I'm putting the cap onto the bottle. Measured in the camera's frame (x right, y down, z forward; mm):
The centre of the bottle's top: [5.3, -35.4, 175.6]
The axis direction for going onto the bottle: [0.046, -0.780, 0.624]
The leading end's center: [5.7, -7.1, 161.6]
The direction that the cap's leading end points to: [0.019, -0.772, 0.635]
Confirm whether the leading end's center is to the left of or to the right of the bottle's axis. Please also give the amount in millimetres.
1.8 mm right
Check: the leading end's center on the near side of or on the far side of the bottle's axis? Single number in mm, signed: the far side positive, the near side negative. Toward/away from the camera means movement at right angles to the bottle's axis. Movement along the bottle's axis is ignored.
6.7
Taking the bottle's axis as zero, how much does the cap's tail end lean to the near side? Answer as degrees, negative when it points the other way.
1
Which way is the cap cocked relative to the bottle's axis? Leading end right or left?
left
